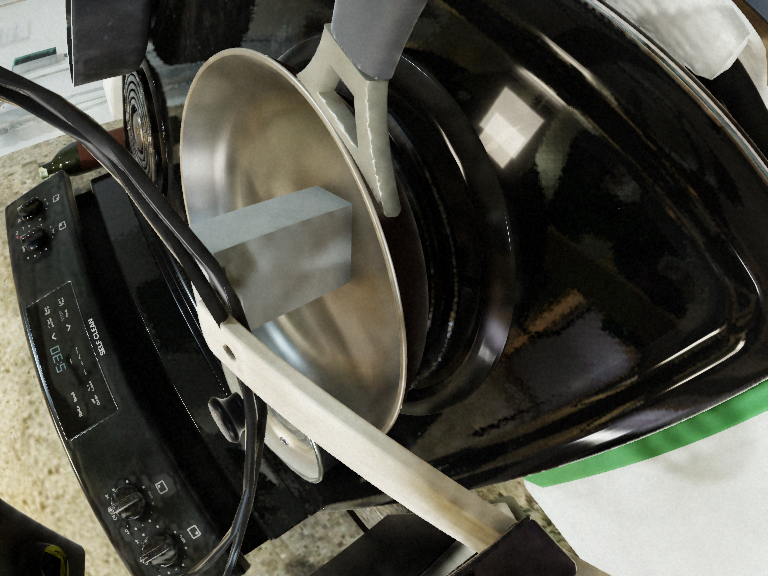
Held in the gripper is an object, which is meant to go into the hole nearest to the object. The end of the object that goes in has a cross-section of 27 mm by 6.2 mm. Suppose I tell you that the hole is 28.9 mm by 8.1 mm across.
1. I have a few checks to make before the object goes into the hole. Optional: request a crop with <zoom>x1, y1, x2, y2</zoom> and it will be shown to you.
<zoom>80, 260, 390, 570</zoom>
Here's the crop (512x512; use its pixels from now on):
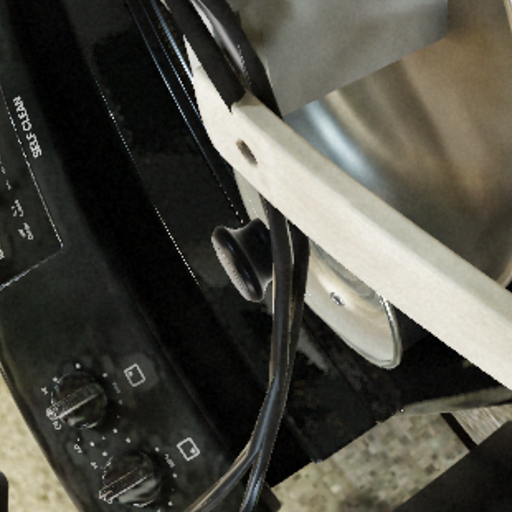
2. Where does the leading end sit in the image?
(206, 98)
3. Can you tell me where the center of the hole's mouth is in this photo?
(251, 57)
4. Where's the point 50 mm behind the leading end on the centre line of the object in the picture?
(344, 221)
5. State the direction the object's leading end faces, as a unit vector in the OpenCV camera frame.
[-0.79, -0.45, 0.41]
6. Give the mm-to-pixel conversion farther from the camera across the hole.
3.1
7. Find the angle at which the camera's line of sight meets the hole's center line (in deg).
40°
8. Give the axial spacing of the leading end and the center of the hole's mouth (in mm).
1.2 mm
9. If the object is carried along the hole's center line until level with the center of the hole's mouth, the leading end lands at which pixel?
(204, 95)
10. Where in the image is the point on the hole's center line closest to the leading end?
(253, 59)
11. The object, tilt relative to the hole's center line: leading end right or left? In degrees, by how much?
Left, 6°
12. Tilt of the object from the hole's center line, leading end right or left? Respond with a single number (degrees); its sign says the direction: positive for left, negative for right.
6
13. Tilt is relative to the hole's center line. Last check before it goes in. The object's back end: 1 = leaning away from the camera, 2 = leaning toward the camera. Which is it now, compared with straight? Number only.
1
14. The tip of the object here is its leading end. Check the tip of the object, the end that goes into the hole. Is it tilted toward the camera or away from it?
Toward the camera
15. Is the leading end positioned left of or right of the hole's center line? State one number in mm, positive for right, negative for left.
-15.0
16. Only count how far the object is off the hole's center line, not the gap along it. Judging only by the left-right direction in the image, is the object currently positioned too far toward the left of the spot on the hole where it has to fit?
Yes
